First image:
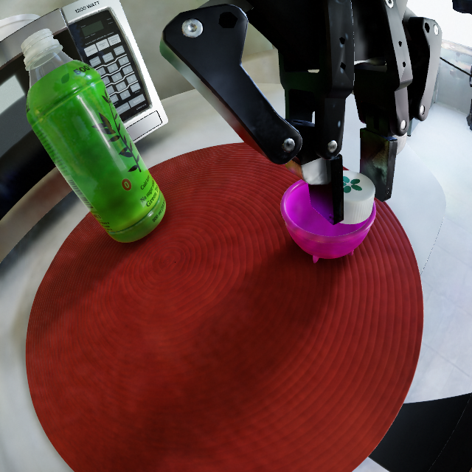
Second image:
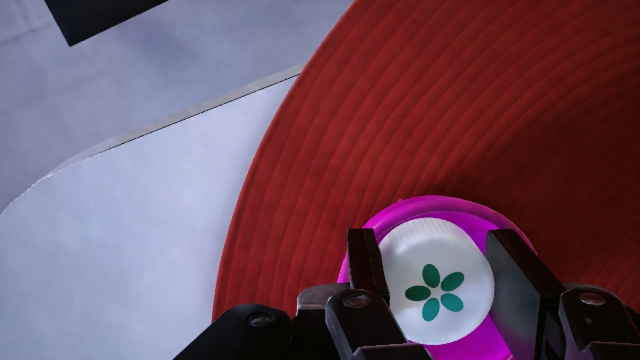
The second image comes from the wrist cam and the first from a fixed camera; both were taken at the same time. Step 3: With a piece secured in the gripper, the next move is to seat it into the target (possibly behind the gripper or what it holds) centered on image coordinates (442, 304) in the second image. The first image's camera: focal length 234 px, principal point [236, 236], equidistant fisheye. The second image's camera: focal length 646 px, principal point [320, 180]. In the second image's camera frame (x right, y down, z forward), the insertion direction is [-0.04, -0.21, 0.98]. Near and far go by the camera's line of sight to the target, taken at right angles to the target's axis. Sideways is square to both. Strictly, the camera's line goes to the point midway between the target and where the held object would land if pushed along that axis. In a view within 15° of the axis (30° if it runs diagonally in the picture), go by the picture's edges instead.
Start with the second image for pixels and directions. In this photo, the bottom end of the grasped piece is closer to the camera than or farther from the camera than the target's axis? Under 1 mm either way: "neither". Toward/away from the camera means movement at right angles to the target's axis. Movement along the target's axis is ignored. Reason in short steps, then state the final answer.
The second image: leading end at [425, 268], target at [442, 304]
The first image: leading end at [347, 206], target at [328, 201]
Let g be the gap along the axis, d the offset away from the second image's camera, and s the offset to the right in the second image
s ≈ 0.7 mm
In the second image it looks -10.4 mm out along the axis: 0.44 g + 0.9 d = -10.4
In the first image it looks -2.4 mm out along the axis: 0.75 g + 0.26 d - 0.61 s = -2.4
Solving: g = 1.7 mm, d = -12.4 mm
Final answer: closer
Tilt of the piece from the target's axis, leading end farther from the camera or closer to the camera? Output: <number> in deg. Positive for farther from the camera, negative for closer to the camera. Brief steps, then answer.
If it were straight, the piece would be seen about 23° from end-on
It's seen about 24° from end-on
Its tail end leans 24 - 23 = 1° farther from the camera, so its leading end points closer to the camera
Final answer: -1
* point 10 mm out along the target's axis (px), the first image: [328, 188]
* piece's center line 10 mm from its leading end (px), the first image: [348, 193]
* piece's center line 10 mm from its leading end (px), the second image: [432, 283]
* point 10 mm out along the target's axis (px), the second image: [450, 319]
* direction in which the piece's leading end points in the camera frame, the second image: [-0.02, -0.23, 0.97]
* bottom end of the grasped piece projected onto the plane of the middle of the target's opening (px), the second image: [423, 266]
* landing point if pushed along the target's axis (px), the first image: [346, 209]
